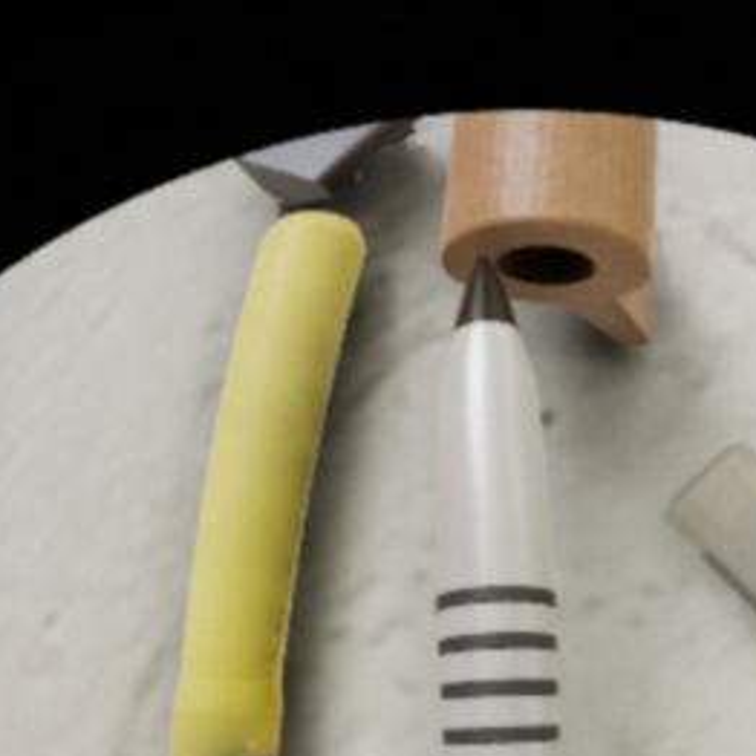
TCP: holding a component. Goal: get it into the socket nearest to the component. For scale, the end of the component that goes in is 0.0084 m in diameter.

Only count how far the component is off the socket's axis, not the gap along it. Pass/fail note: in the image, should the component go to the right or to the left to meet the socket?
To the right
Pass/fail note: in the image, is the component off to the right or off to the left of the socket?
Off to the left
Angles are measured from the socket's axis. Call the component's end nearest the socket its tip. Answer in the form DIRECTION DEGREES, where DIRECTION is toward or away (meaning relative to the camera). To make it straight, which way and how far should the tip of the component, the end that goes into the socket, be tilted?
toward 6
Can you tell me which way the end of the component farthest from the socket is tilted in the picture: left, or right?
Right
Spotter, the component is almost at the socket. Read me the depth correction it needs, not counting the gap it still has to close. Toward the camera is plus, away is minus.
-4.6 mm
